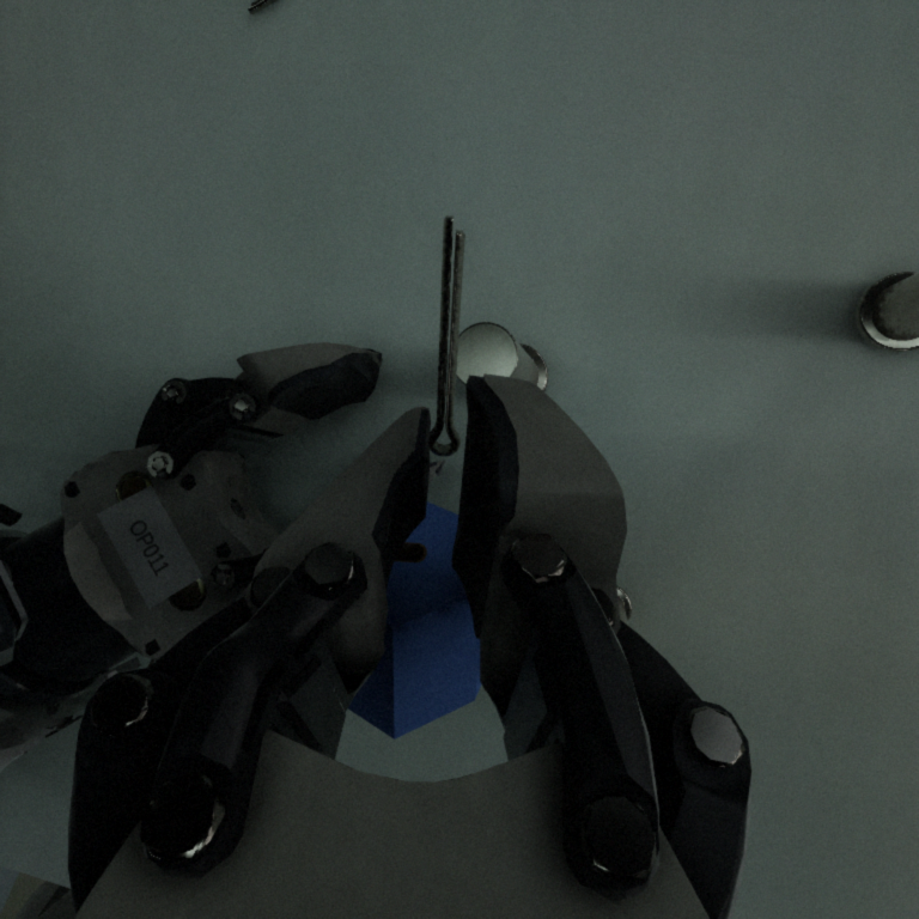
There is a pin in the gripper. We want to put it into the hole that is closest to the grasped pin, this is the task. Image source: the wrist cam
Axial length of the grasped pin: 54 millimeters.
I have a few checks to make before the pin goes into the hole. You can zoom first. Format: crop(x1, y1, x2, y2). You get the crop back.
crop(240, 320, 560, 640)
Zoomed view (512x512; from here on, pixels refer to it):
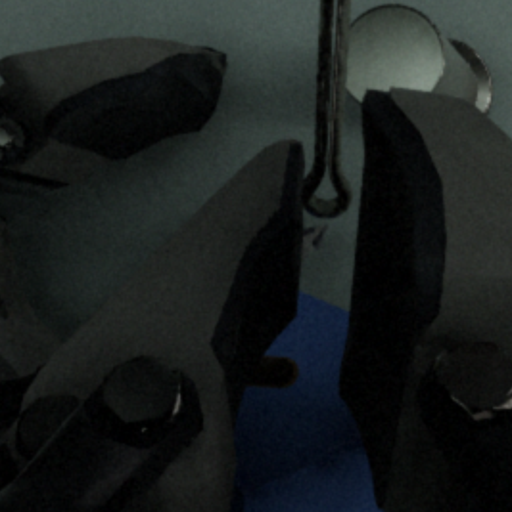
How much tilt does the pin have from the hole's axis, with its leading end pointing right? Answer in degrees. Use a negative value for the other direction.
0
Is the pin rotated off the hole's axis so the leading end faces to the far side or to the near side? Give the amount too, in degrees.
Far side, 4°
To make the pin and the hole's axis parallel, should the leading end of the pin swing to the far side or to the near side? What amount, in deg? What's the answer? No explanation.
Near side, 4°
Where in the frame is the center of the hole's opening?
(262, 371)
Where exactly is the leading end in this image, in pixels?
(324, 216)
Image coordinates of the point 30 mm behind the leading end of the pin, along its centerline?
(333, 31)
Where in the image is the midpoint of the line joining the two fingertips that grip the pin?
(327, 156)
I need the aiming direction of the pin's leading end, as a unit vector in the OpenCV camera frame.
[-0.06, 0.79, 0.60]
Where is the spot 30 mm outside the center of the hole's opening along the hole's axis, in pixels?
(262, 224)
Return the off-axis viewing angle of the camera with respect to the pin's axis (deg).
53°
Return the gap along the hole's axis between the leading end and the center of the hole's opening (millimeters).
31.9 mm
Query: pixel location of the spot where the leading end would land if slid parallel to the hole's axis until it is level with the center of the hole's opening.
(317, 372)
